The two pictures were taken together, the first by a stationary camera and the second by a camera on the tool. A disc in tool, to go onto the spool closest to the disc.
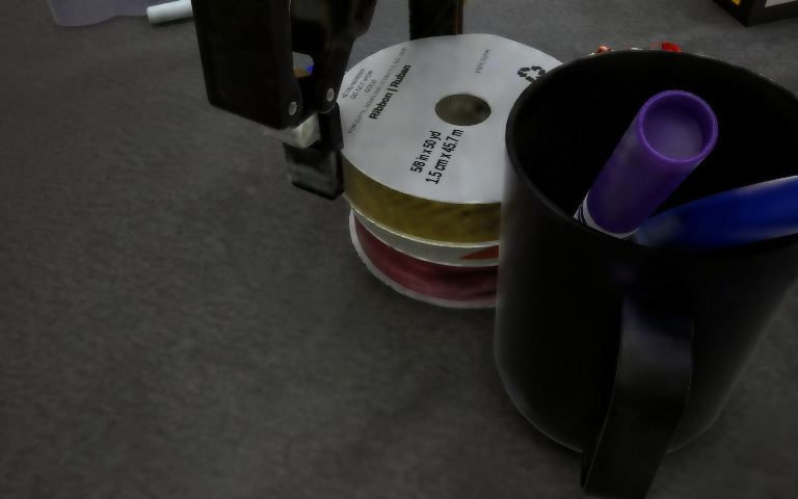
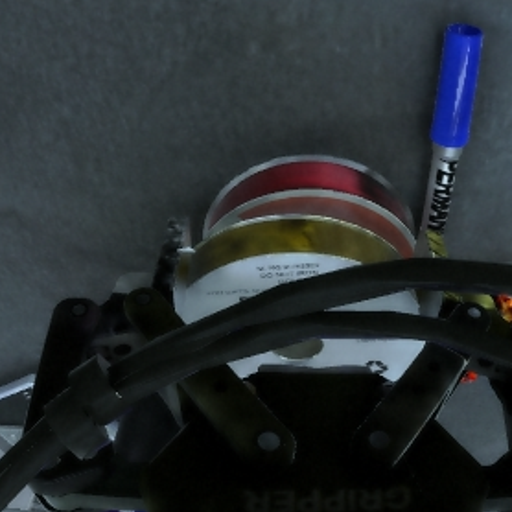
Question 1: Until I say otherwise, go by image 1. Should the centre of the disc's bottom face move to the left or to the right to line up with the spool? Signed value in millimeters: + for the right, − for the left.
3.3
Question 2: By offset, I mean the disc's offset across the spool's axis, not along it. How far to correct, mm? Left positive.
-3.3 mm
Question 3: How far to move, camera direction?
4.6 mm away from the camera.
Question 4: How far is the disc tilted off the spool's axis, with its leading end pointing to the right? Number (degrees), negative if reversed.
-2
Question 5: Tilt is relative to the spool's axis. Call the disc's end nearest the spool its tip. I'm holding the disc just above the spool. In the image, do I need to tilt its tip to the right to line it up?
Yes
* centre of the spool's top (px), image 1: (467, 172)
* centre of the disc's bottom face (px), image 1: (459, 154)
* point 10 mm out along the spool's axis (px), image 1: (467, 153)
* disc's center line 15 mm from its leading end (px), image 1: (461, 122)
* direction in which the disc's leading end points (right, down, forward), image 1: [0.00, 0.68, 0.73]
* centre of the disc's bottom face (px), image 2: (294, 305)
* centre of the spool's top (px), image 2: (308, 284)
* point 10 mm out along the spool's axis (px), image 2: (308, 302)
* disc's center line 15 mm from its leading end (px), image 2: (294, 334)
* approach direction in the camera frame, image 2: [0.03, -0.57, 0.82]
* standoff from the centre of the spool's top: 13.2 mm
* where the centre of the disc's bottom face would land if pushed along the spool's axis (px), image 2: (295, 282)
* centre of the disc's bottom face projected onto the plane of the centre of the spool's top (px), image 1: (458, 179)
